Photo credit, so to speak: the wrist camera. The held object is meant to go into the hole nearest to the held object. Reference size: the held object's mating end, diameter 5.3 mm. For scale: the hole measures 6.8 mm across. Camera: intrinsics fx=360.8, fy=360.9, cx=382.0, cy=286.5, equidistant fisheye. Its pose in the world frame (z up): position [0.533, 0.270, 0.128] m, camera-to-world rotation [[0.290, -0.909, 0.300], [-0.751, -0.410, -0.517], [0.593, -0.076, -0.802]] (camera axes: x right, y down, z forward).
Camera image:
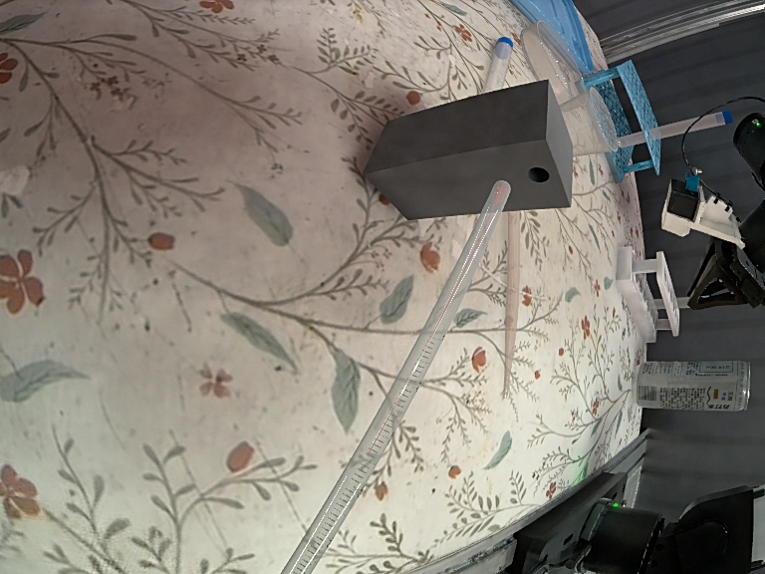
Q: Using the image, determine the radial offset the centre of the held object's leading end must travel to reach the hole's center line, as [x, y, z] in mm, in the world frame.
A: [-0.1, -3.7, 9.8]

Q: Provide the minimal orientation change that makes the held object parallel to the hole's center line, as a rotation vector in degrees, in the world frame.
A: [0, 1, 13]

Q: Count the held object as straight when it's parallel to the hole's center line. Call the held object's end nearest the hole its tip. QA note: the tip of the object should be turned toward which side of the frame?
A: Left

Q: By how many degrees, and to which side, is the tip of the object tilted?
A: 8.3° to the right

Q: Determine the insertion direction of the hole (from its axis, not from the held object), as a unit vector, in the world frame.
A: [1.00, -0.03, 0.00]

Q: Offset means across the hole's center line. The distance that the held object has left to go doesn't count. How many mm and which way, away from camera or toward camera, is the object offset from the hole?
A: 3 mm away from the camera.

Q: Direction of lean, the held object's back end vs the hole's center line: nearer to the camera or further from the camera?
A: nearer

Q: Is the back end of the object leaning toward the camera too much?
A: Yes

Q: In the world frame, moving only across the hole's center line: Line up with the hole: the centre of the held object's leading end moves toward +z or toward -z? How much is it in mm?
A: 10 mm +z

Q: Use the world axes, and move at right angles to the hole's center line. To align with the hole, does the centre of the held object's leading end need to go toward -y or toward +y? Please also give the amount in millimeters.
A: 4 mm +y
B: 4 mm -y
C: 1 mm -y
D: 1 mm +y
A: B
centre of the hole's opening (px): [538, 175]
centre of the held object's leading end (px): [504, 183]
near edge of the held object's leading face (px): [505, 178]
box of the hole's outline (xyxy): [527, 167, 549, 182]
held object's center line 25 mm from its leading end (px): [478, 241]
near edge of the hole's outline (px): [539, 167]
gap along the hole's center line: 3 mm
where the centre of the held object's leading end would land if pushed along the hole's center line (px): [505, 175]
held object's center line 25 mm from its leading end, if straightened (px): [490, 253]
